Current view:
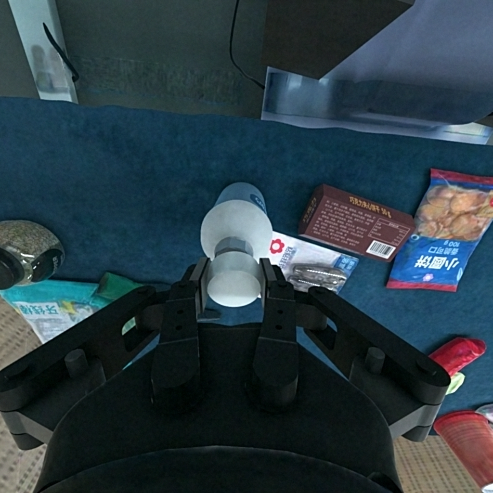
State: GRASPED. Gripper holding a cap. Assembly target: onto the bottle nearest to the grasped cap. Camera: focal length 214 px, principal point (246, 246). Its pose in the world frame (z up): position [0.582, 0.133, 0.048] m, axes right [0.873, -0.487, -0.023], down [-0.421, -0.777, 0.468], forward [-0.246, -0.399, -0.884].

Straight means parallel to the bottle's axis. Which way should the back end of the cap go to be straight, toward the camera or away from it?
Toward the camera, by 8°.

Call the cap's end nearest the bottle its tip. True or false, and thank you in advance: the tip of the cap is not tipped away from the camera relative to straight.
True
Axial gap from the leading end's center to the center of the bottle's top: 10 mm
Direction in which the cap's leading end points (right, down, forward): [-0.04, -0.60, 0.80]
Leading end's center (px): (234, 271)

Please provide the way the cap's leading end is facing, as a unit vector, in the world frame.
[0.02, 0.16, -0.99]

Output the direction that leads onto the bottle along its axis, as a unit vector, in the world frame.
[0.00, 0.00, -1.00]
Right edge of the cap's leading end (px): (259, 273)
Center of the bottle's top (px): (232, 263)

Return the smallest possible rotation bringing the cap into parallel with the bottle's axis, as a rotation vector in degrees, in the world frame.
[-9, 1, 0]
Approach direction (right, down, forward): [0.02, -0.47, 0.88]
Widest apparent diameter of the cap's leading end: 51 px
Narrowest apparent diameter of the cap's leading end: 37 px

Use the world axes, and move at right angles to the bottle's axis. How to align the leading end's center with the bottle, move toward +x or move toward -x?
-x
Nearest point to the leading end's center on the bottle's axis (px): (231, 271)
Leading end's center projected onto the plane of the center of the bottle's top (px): (235, 263)
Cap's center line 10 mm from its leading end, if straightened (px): (233, 280)
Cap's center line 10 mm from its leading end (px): (234, 281)
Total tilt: 9°
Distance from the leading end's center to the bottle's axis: 2 mm
